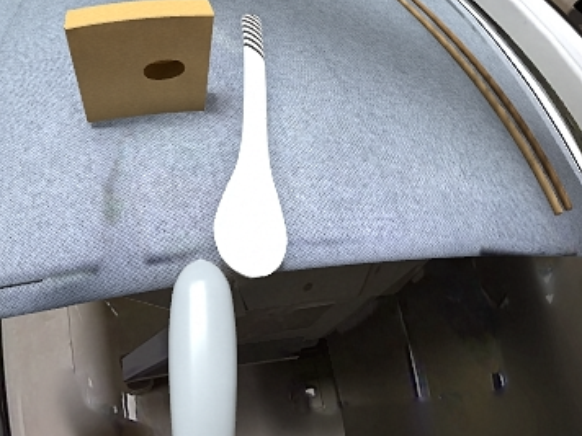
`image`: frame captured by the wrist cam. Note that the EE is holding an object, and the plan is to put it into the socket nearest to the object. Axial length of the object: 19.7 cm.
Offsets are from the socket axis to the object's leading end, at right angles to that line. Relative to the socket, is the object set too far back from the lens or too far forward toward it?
Too far forward toward the lens, 9 mm.
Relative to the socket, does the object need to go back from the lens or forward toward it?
Back from the lens, 9 mm.
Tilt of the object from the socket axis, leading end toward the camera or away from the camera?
toward
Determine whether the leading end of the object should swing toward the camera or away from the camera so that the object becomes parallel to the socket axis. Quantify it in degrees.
11° away
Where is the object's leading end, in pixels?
(201, 259)
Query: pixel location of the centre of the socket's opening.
(164, 69)
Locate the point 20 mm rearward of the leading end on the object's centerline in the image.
(202, 335)
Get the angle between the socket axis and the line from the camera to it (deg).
36
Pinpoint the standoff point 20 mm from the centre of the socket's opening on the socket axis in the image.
(169, 97)
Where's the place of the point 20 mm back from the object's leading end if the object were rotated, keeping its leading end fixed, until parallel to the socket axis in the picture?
(212, 331)
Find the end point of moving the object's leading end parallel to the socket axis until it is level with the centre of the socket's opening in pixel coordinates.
(163, 53)
